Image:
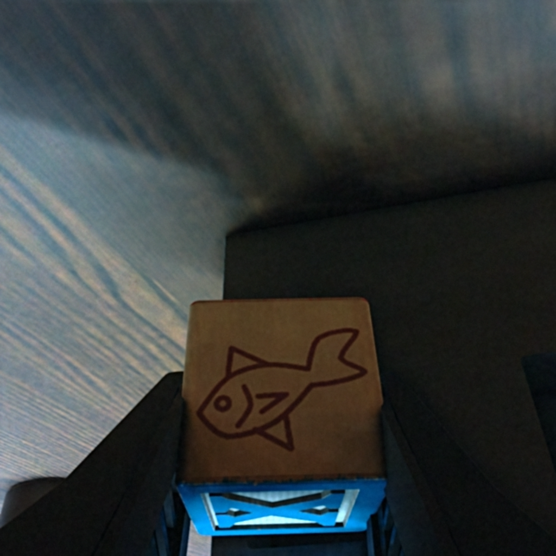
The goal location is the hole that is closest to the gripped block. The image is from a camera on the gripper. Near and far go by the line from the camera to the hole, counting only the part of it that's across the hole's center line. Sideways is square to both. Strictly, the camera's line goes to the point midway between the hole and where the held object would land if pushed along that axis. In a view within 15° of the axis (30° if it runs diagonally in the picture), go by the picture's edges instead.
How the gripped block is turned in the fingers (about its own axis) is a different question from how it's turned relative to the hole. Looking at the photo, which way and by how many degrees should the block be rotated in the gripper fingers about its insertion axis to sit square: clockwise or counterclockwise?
clockwise, 2°
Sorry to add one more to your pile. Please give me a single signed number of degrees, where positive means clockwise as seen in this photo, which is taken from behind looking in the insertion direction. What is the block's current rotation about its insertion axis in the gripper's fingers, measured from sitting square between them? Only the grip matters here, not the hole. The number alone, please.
-2
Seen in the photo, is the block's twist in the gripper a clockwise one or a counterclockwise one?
It's a counterclockwise twist.
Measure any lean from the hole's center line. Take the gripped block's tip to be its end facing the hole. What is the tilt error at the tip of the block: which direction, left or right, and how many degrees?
Left, 12°
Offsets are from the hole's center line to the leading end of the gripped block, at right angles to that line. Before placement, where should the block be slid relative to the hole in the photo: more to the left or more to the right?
It should be slid more to the right.
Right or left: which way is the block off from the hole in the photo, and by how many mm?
Left, 7.1 mm
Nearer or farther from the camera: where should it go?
nearer
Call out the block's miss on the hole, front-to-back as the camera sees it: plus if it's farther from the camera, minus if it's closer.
+3.9 mm
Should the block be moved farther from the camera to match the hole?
No
